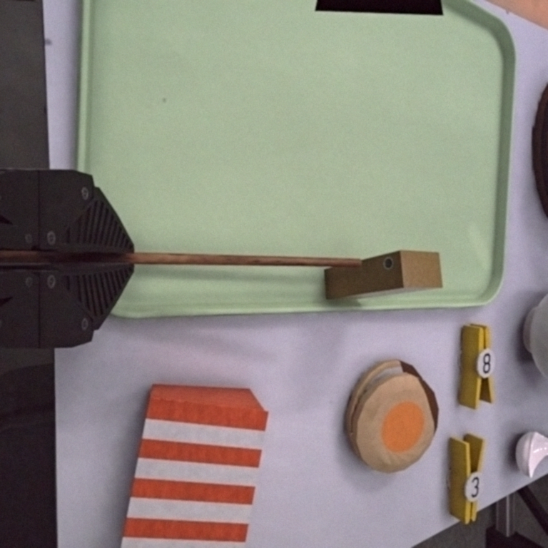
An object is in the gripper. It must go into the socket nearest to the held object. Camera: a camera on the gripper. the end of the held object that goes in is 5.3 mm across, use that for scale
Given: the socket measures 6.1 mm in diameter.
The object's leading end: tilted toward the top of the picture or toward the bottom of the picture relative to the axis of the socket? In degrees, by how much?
1 degree up
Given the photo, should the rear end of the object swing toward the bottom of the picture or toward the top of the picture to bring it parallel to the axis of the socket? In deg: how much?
1 degree up
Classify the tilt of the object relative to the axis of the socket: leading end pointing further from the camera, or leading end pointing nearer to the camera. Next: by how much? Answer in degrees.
13 degrees nearer
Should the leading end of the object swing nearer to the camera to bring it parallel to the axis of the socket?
No
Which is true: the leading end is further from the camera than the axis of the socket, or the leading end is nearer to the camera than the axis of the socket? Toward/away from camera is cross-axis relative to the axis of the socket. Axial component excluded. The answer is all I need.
Further
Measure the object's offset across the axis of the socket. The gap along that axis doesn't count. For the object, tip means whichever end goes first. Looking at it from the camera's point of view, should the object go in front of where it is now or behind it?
front
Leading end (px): (360, 262)
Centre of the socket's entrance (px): (388, 263)
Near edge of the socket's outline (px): (392, 263)
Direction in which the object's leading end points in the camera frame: [0.95, 0.01, 0.30]
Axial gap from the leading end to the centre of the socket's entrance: 14.7 mm
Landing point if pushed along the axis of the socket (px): (378, 263)
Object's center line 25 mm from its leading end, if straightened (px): (326, 261)
